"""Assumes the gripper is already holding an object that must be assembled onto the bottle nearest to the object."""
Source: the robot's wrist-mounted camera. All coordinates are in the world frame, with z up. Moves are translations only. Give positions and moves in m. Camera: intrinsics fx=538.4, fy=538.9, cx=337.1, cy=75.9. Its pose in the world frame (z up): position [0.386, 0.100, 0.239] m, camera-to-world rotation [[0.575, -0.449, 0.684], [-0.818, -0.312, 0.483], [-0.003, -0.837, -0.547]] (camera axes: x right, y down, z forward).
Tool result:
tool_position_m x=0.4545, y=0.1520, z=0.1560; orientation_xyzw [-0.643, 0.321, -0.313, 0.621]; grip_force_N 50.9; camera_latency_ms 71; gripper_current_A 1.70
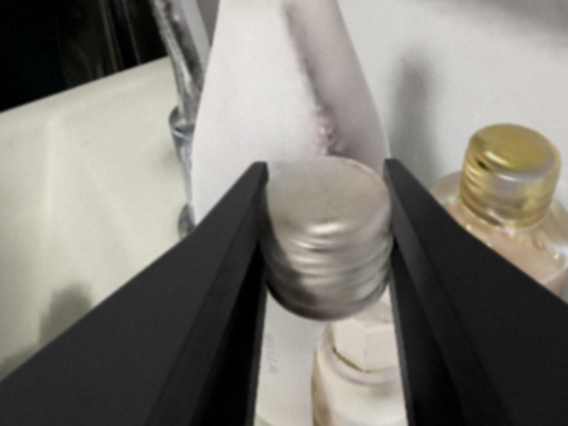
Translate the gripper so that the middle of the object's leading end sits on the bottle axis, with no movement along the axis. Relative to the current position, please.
x=0.0115, y=-0.0049, z=0.0000
